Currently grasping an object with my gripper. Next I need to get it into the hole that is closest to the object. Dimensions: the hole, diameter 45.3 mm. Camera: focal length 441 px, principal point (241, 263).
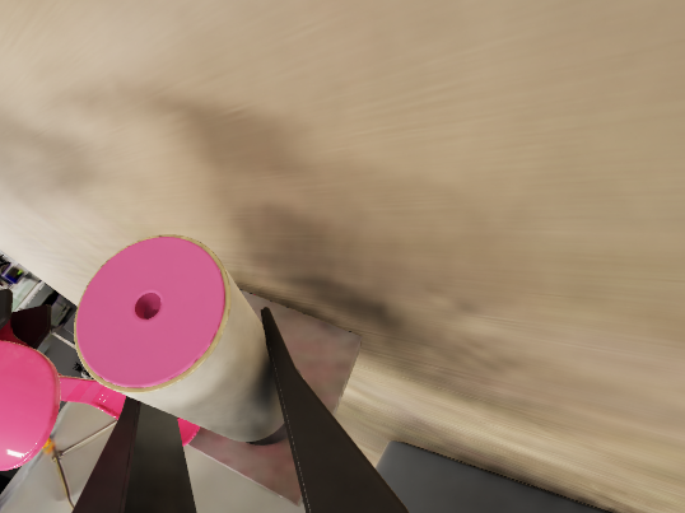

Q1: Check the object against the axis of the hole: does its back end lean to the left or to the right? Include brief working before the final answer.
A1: Leading end at (248, 390)
50 mm back along its center line: (211, 359)
If it were straight, that would be at (226, 354)
The difference has a component of 15.2 px to the left
At about 2.82 px/mm, that's 15.2 / 2.82 = 5.4 mm
Its back end leans asin(5.4 / 50) = 6° that way, so its leading end points to the right
=> Left

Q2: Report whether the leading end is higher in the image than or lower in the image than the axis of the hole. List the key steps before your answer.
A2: Leading end at (248, 390), hole at (261, 396)
Gap along the axis ≈ 24.0 mm
Pushed straight in, it lands at (255, 402)
Its miss has a component of 6.1 px toward the bottom of the picture
Scale that way ≈ 2.07 px/mm
Offset = 6.1 / 2.07 = 2.9 mm
=> Lower

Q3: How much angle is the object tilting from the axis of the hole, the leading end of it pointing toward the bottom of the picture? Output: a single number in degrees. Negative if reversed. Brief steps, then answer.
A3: Leading end at (248, 390)
50 mm back along its center line: (211, 359)
If it were straight, that would be at (226, 354)
The difference has a component of 3.9 px toward the bottom of the picture
At about 2.8 px/mm, that's 3.9 / 2.8 = 1.4 mm
Its back end leans asin(1.4 / 50) = 2° that way, so its leading end points toward the top of the picture
=> -2
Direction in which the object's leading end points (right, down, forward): [0.27, 0.46, 0.85]
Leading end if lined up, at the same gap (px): (255, 383)
